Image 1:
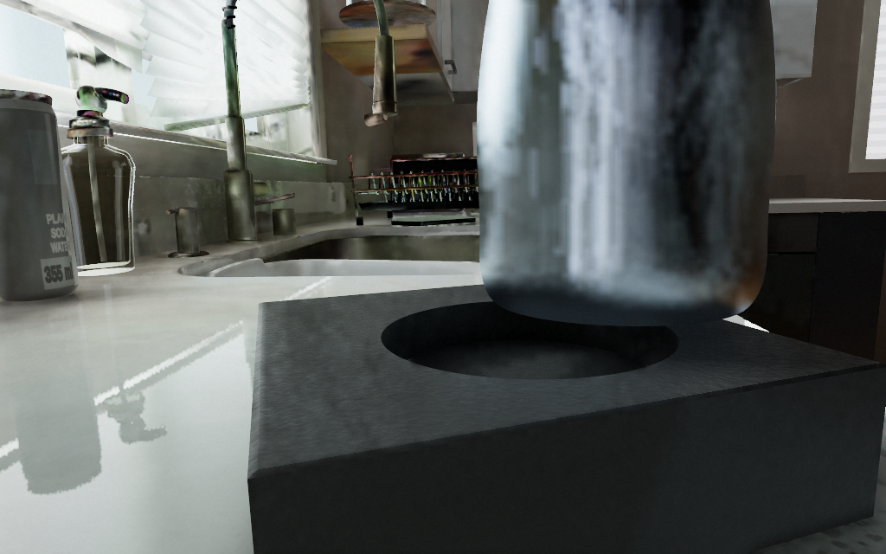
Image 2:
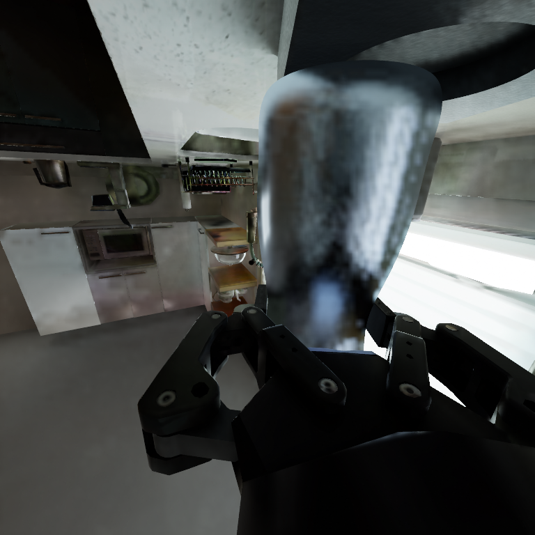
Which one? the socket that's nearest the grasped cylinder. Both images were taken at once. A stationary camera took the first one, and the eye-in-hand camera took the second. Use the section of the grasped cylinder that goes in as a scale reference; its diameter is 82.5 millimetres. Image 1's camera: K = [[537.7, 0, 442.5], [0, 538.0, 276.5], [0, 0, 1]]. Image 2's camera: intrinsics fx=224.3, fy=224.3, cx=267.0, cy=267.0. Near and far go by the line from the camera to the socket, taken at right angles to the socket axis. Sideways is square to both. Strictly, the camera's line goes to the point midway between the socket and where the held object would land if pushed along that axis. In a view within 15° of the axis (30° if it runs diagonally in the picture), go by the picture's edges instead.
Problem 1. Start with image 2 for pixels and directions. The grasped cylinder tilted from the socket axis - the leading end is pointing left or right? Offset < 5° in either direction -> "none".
none
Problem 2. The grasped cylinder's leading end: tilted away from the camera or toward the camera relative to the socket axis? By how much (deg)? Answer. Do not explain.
toward, 1°
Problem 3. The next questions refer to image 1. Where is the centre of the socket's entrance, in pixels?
(523, 329)
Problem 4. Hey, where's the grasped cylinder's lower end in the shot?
(611, 301)
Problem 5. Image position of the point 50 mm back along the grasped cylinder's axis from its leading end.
(614, 138)
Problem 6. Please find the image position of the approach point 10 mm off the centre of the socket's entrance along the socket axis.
(523, 296)
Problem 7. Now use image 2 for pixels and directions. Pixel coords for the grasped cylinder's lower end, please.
(345, 93)
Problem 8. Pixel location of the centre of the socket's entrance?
(417, 80)
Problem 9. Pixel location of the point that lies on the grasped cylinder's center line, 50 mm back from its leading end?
(330, 201)
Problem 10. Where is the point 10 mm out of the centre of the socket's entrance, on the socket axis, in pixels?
(411, 106)
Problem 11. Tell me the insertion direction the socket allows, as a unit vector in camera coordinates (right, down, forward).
[0.02, -0.93, -0.37]
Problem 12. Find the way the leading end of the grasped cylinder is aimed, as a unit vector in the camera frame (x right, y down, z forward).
[0.03, -0.92, -0.39]
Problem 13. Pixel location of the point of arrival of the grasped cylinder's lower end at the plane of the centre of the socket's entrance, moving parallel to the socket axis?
(346, 80)
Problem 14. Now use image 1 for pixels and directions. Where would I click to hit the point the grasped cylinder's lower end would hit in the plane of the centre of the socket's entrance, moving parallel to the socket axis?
(611, 317)
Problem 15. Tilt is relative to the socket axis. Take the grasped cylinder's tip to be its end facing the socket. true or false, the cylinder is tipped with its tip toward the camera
true
